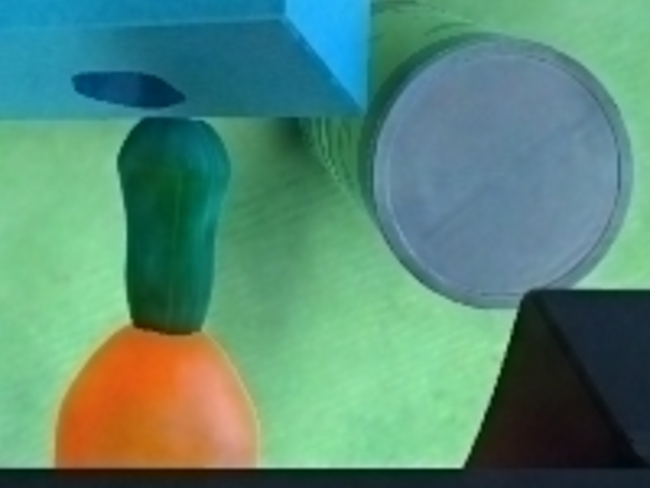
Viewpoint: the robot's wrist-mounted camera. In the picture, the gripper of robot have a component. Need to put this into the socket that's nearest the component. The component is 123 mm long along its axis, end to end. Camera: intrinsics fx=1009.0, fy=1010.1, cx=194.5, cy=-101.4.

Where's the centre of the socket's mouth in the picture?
x=128, y=90
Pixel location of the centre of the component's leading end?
x=175, y=116
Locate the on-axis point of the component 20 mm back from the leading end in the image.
x=167, y=254
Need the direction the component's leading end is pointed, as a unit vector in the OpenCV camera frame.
[0.05, -0.97, 0.22]
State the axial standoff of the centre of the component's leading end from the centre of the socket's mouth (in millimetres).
6 mm
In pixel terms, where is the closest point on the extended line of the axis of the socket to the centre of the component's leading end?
x=123, y=124
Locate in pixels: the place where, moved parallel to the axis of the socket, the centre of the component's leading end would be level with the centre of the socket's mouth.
x=179, y=80
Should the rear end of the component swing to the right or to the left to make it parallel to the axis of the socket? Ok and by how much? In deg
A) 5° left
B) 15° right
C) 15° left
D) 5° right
A
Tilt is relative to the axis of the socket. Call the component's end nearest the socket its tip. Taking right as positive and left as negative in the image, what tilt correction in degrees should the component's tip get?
5°
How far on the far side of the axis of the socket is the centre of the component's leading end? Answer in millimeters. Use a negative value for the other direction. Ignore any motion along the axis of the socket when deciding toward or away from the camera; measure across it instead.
-8
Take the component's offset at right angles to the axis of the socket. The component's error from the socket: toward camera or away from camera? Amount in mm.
Toward camera, 8 mm.
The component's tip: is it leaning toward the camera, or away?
toward
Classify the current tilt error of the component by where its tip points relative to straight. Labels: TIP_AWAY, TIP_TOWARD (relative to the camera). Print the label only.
TIP_TOWARD
